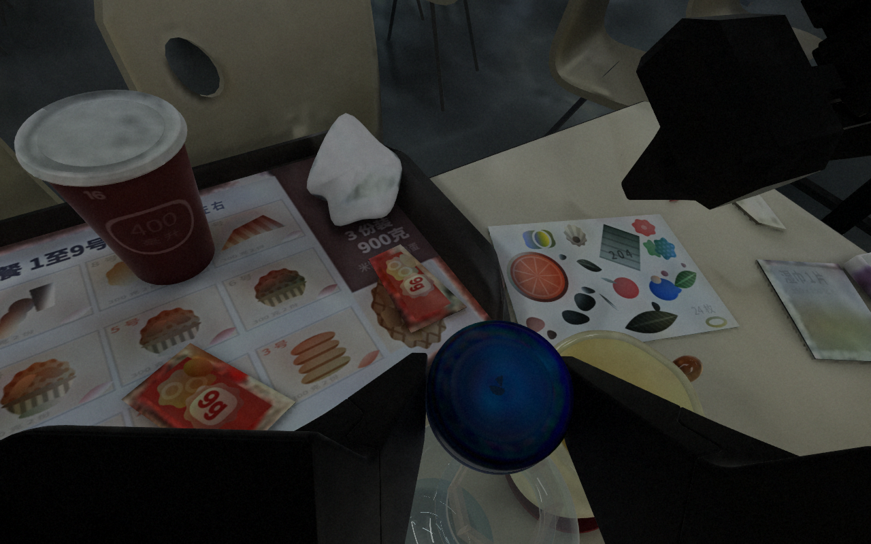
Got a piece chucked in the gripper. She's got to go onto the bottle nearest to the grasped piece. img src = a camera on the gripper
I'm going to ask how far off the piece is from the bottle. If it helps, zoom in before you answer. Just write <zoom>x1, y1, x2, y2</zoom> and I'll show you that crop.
<zoom>290, 194, 640, 544</zoom>
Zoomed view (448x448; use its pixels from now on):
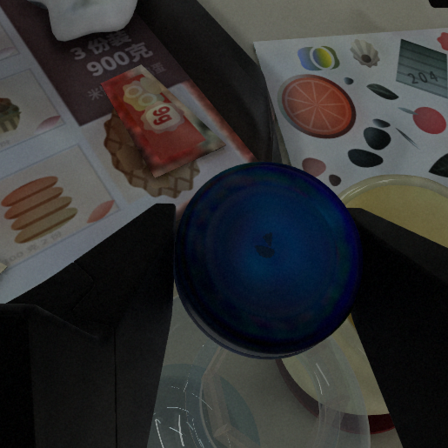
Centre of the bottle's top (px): x=280, y=382
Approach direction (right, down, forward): [-0.13, 0.59, 0.79]

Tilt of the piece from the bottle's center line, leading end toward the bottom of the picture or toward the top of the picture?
Up

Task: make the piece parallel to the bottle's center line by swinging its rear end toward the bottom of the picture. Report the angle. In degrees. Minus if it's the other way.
-10
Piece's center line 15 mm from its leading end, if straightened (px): x=280, y=234

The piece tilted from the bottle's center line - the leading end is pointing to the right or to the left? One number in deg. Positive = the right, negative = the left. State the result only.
7

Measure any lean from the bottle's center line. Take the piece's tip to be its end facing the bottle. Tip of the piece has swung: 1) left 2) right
2
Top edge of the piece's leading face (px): x=254, y=184
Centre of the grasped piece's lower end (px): x=258, y=265
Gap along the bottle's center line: 14.2 mm
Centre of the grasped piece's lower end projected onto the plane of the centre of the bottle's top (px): x=242, y=289
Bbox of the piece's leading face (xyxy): [174, 184, 343, 359]
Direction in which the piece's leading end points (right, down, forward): [-0.01, 0.46, 0.89]

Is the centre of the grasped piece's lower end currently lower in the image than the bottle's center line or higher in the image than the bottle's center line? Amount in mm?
Higher, 17.7 mm
